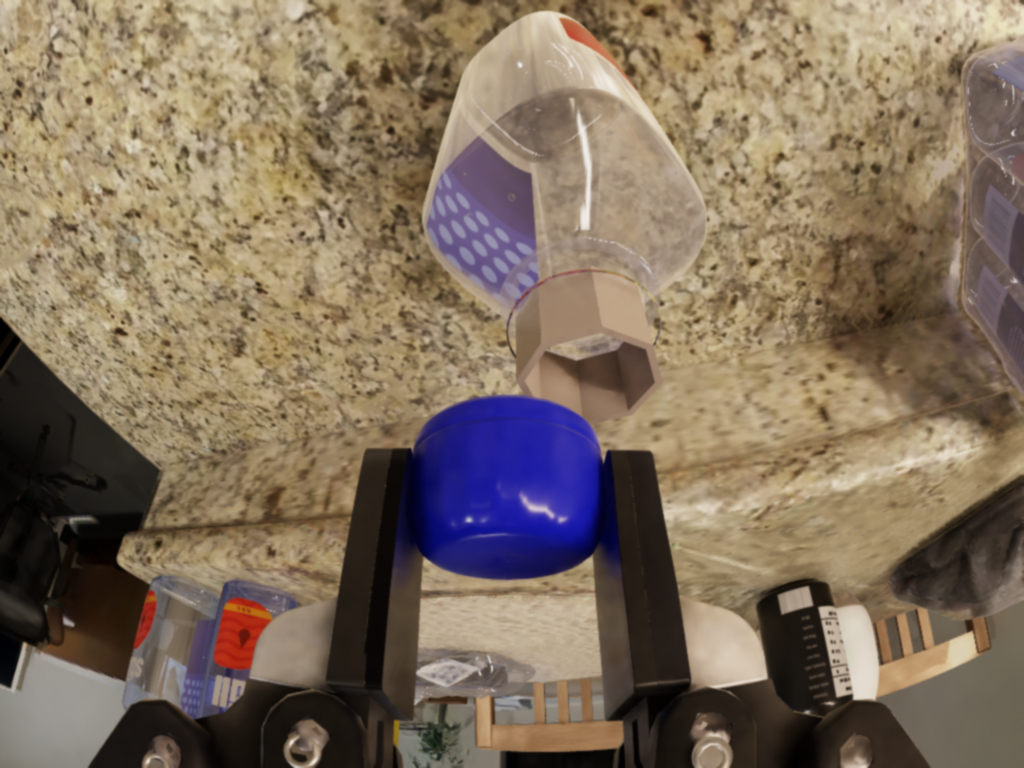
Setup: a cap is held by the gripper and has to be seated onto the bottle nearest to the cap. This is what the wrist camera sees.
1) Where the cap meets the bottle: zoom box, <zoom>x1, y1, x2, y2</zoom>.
<zoom>190, 110, 700, 620</zoom>
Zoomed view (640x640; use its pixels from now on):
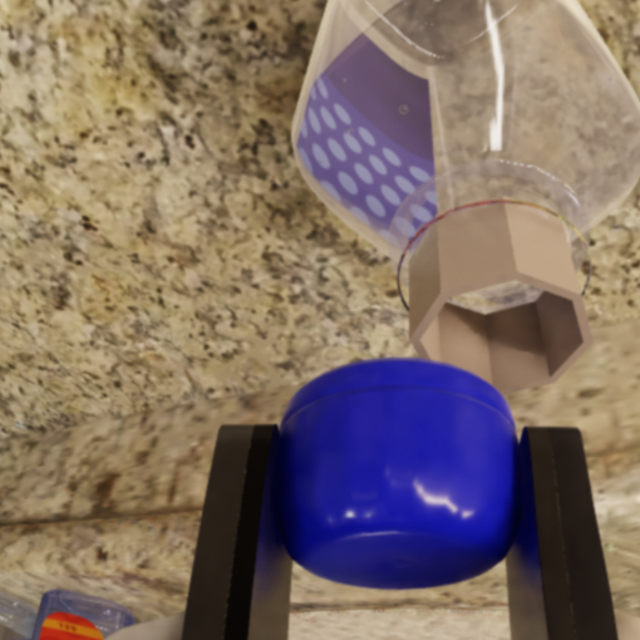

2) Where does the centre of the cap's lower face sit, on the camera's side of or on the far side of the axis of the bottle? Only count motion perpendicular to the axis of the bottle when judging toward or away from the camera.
far side

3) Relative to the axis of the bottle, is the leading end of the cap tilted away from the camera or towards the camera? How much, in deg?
towards, 4.3 degrees

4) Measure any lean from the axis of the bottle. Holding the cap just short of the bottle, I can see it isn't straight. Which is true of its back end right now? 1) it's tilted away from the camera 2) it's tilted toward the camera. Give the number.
1
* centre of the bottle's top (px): (503, 340)
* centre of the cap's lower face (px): (397, 420)
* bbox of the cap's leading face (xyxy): [283, 352, 511, 470]
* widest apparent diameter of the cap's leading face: 228 px
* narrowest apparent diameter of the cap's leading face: 117 px
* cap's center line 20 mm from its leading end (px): (398, 560)
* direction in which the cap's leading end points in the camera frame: [-0.01, -0.80, 0.60]
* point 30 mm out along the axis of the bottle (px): (525, 535)
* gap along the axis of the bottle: 10 mm
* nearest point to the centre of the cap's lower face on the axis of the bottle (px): (510, 400)
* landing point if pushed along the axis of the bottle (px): (398, 361)
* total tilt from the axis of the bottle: 4.3 degrees
